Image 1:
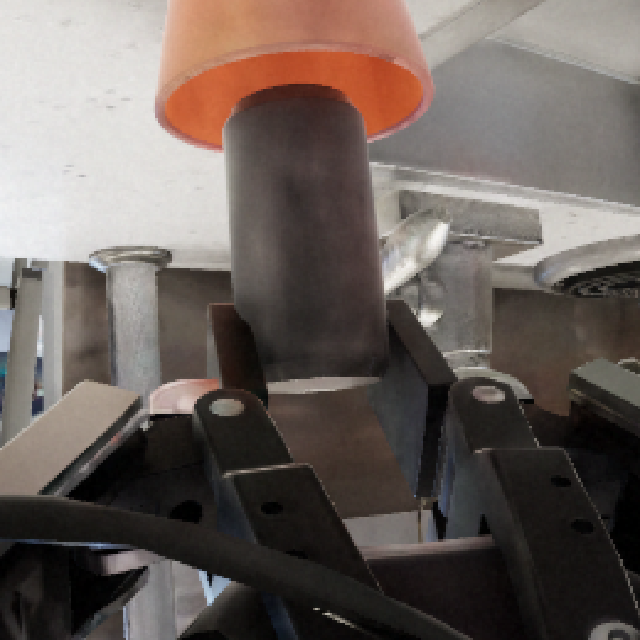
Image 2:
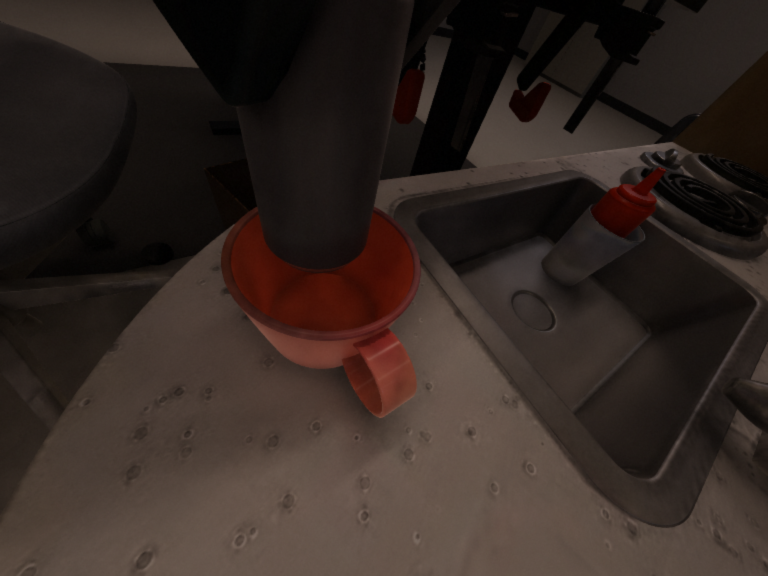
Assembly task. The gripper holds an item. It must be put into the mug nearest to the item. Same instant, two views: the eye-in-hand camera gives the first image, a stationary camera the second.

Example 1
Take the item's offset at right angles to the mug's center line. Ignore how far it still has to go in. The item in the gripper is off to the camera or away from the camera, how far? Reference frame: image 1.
To the camera, 4 mm.
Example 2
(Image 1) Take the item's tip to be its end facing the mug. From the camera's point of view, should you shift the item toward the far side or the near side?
The far side
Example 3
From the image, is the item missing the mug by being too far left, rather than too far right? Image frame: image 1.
Yes
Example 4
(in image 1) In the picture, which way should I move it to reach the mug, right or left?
right
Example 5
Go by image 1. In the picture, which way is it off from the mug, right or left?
left
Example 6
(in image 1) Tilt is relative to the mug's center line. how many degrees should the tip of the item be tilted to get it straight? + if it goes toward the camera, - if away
+2°
